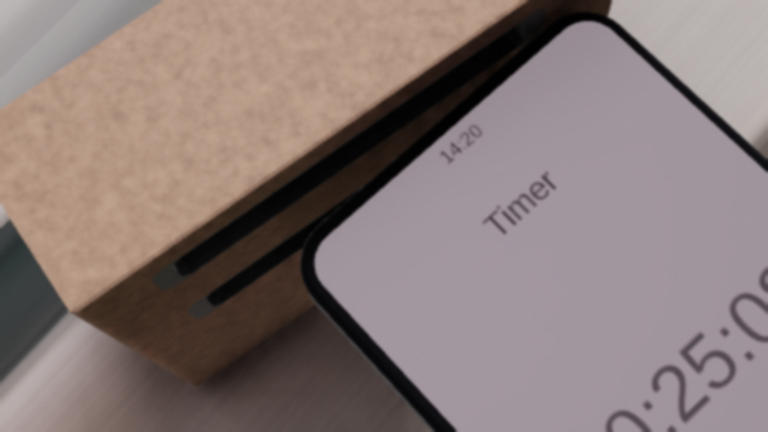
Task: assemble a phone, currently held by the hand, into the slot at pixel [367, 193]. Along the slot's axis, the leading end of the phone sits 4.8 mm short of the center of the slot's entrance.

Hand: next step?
Swing the phone's tail end 7° to the left, pivoting on its leading end. Shift the phone 17 mm to the left and 22 mm away from the viewer. Then slide it straight in.
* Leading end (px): [436, 129]
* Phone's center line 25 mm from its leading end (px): [535, 228]
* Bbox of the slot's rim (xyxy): [204, 76, 520, 308]
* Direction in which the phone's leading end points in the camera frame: [-0.67, -0.70, 0.26]
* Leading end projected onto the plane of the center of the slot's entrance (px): [420, 109]
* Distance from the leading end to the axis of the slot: 28 mm
